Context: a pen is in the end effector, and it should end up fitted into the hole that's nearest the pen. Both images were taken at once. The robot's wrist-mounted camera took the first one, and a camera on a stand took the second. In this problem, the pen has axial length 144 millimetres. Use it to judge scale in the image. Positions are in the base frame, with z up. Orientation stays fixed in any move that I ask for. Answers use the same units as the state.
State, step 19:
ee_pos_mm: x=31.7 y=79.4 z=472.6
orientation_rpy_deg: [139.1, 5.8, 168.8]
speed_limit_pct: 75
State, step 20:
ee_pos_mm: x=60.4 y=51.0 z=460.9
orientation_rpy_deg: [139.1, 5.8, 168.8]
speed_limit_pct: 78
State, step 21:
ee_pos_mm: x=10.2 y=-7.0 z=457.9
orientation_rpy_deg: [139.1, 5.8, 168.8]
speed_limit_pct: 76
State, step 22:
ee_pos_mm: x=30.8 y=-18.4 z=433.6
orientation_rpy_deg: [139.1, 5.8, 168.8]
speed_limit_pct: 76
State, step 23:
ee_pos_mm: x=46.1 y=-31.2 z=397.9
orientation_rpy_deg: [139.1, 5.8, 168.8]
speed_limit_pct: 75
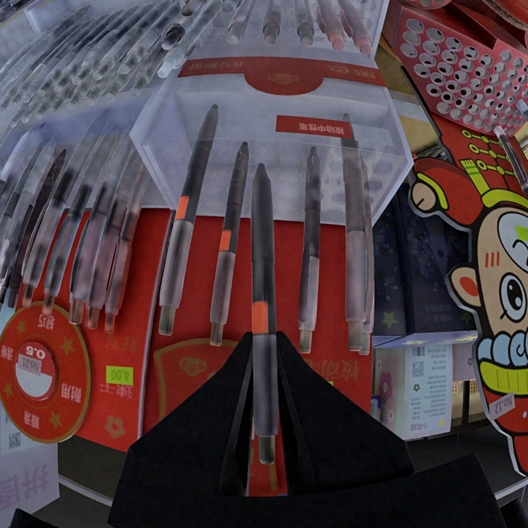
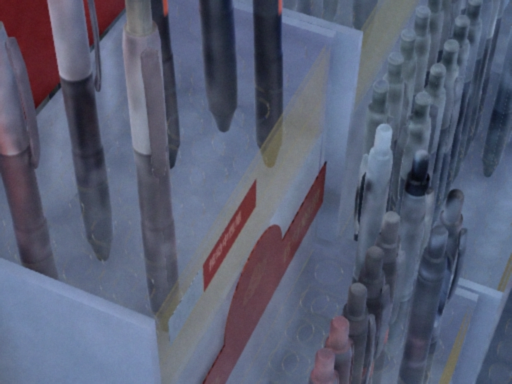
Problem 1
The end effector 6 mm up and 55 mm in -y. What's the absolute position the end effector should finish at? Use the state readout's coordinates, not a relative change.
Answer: x=46.1 y=-86.2 z=403.9
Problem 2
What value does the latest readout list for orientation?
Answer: [139.1, 5.8, 168.8]
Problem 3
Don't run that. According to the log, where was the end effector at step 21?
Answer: x=10.2 y=-7.0 z=457.9
